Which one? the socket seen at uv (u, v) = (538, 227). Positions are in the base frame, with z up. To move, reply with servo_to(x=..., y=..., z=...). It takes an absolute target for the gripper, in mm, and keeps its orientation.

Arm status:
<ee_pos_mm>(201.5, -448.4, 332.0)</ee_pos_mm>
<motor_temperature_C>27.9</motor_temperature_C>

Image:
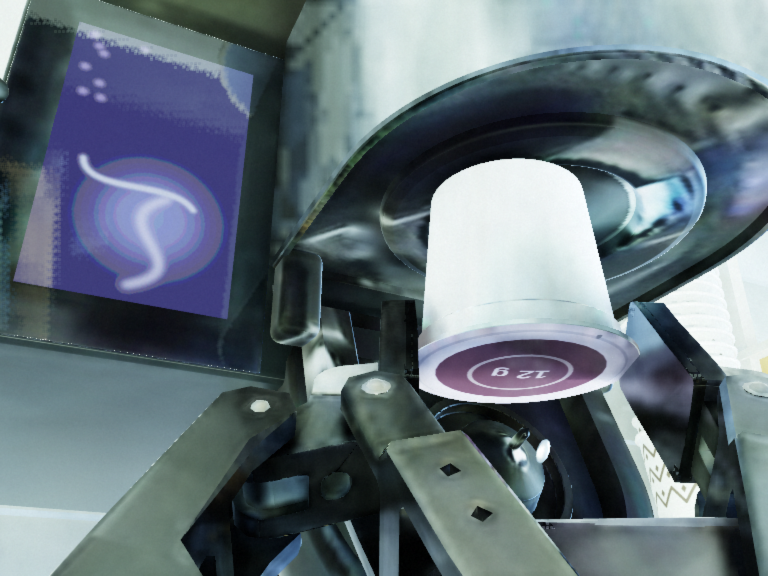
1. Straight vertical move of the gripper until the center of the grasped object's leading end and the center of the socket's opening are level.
servo_to(x=201.5, y=-448.4, z=329.3)
